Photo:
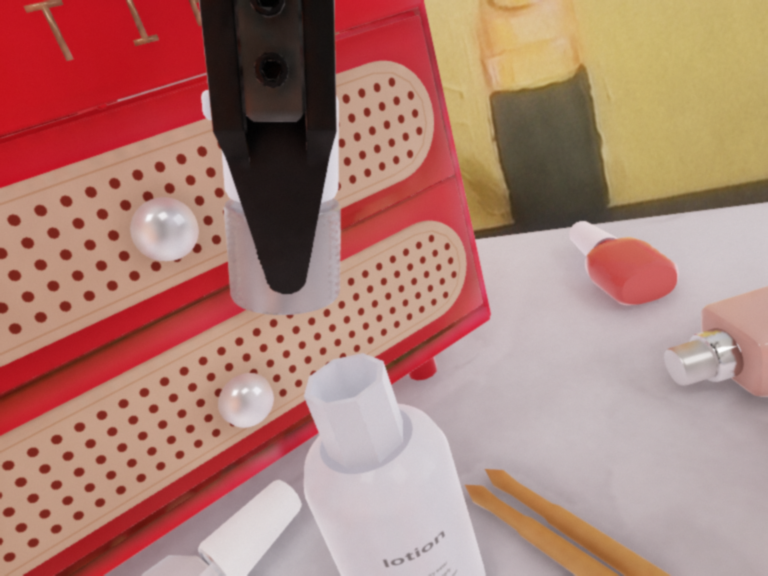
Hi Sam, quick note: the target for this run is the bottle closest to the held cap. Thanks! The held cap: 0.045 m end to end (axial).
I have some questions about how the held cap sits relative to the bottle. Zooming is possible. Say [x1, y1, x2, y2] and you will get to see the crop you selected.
[210, 250, 430, 470]
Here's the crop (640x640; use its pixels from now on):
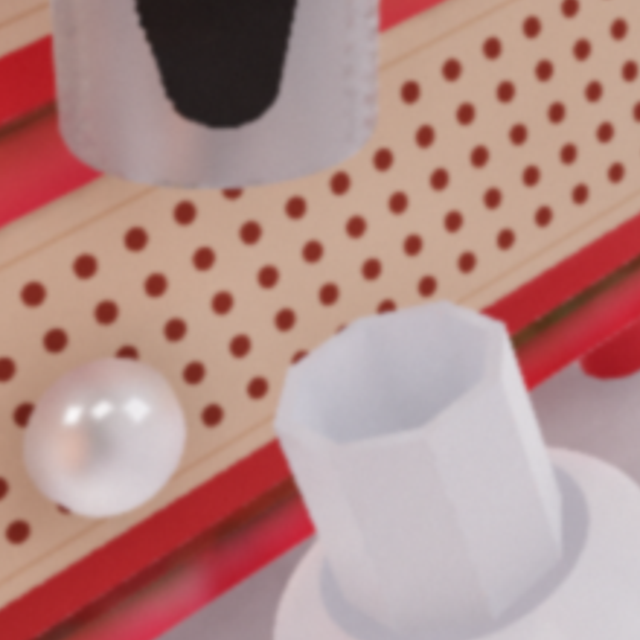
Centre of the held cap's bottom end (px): (221, 129)
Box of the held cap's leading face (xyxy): [60, 73, 378, 196]
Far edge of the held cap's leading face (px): (204, 74)
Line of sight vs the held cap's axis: 67.2°
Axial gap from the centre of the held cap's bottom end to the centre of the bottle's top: 21.4 mm
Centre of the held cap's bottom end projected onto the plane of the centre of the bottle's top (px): (306, 344)
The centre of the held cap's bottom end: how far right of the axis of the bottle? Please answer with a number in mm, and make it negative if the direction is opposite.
-5.6
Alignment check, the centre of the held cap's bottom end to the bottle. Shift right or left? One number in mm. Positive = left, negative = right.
-5.6
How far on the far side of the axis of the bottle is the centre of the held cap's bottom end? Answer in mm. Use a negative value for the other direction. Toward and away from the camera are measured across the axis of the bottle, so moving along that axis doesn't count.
9.2
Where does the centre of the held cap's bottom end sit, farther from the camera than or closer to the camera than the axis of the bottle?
Farther
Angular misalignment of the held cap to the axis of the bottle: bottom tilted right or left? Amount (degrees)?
Left, 17.7°
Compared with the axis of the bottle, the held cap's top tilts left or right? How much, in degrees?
Right, 17.7°
